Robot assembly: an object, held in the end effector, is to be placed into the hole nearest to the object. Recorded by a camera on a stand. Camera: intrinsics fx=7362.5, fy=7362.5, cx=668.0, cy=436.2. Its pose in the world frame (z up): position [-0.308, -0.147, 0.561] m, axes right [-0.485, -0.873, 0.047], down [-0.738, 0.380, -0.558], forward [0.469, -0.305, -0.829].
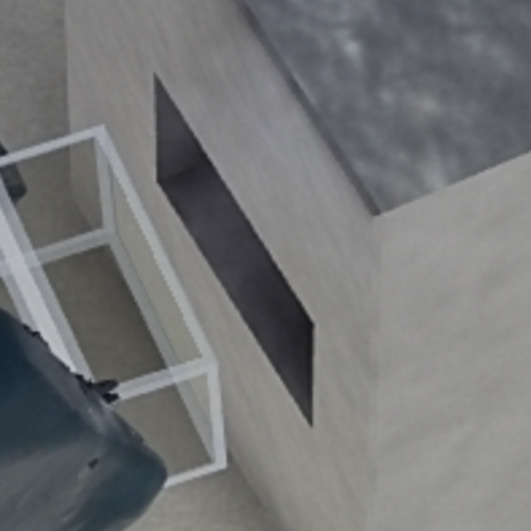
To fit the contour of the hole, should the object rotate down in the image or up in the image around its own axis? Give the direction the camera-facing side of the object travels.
Down
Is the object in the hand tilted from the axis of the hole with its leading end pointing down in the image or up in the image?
Down
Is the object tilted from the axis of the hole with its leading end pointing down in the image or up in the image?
Down
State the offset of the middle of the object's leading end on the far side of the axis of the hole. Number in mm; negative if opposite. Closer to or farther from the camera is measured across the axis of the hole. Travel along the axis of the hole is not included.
3.7
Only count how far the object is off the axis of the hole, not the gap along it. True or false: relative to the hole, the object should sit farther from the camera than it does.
False
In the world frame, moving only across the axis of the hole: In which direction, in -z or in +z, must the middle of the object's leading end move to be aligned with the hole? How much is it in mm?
+z, 3.8 mm
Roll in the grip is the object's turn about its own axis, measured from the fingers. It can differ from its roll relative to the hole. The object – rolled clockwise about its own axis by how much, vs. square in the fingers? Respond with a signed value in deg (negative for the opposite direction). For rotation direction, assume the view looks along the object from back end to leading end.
-3
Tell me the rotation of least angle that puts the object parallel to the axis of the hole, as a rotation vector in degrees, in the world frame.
[2, 0, 7]
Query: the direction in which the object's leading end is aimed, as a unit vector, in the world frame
[-0.11, -0.99, 0.03]
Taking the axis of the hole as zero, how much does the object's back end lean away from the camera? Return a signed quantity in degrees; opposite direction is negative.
5
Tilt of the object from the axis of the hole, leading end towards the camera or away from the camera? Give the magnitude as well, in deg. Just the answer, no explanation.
Towards, 5°
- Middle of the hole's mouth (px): [233, 250]
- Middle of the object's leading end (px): [165, 295]
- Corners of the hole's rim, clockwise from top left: [154, 70], [314, 323], [313, 431], [156, 181]
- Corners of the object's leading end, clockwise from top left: [103, 124], [217, 361], [227, 467], [115, 231]
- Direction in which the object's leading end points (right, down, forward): [0.92, -0.31, 0.23]
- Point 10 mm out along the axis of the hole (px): [131, 293]
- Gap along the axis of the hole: 6.3 mm
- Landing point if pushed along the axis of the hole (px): [228, 268]
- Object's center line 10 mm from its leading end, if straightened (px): [63, 337]
